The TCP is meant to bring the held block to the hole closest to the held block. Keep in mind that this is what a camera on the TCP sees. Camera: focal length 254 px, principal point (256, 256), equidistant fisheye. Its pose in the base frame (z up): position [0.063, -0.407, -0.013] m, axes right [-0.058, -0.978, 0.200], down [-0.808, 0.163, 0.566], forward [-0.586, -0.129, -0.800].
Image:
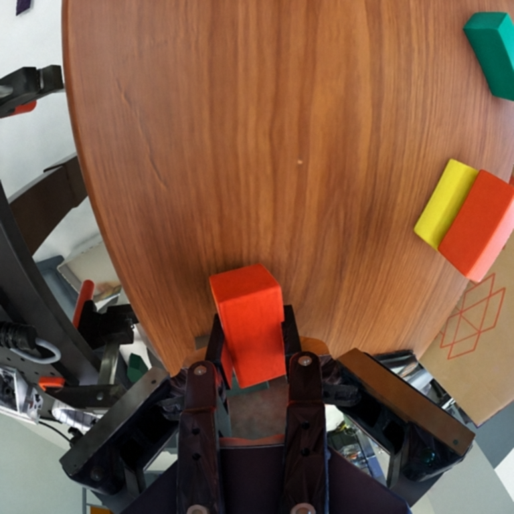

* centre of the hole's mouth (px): (239, 371)
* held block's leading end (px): (257, 365)
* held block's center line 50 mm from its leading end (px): (244, 297)
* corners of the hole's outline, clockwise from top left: (212, 355), (259, 346), (270, 388), (217, 398)
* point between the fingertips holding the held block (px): (256, 322)
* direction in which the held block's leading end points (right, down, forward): [0.12, 0.91, 0.40]
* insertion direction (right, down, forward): [0.10, 0.80, 0.59]
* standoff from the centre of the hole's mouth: 7.4 mm
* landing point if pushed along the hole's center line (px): (258, 370)
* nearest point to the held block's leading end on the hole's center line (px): (237, 366)
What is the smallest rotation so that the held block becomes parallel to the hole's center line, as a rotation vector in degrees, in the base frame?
[1, -13, 1]
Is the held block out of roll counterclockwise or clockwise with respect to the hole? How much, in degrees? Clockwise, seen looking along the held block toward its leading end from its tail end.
counterclockwise, 7.9°
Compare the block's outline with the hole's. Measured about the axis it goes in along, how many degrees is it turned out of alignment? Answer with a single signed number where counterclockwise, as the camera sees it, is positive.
+7.9 degrees
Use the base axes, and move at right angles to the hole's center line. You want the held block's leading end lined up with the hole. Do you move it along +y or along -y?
+y
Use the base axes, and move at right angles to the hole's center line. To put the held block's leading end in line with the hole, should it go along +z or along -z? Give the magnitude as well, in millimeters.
-z, 2.4 mm
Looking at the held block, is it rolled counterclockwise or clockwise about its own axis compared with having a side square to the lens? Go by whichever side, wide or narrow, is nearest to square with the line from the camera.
counterclockwise
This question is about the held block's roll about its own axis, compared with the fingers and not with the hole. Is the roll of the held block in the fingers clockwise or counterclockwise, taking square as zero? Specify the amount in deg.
counterclockwise, 17.3°
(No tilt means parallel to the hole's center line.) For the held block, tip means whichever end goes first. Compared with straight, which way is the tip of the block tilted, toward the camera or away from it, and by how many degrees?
Toward the camera, 12.5°
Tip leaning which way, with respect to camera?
Toward the camera.
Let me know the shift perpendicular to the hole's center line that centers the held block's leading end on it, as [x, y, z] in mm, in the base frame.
[-0.6, 12.0, -2.4]
